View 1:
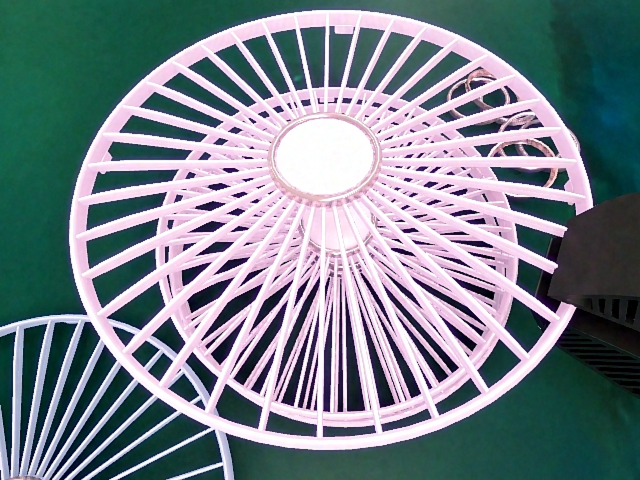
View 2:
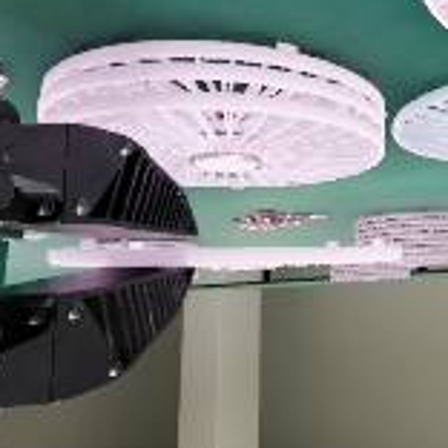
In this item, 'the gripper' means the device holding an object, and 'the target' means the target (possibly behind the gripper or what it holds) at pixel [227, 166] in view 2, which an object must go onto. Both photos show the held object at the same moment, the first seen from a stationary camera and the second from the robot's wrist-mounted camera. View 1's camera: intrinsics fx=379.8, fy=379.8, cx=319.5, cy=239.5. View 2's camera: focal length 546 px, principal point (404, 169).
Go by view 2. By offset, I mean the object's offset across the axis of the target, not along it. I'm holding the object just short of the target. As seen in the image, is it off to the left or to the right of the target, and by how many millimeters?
To the right, 6.7 mm
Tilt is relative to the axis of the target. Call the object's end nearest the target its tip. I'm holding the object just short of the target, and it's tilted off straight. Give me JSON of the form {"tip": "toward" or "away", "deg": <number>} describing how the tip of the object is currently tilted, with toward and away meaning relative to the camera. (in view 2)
{"tip": "toward", "deg": 5}
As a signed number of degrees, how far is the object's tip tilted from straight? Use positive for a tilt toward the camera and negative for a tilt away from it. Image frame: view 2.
+5°
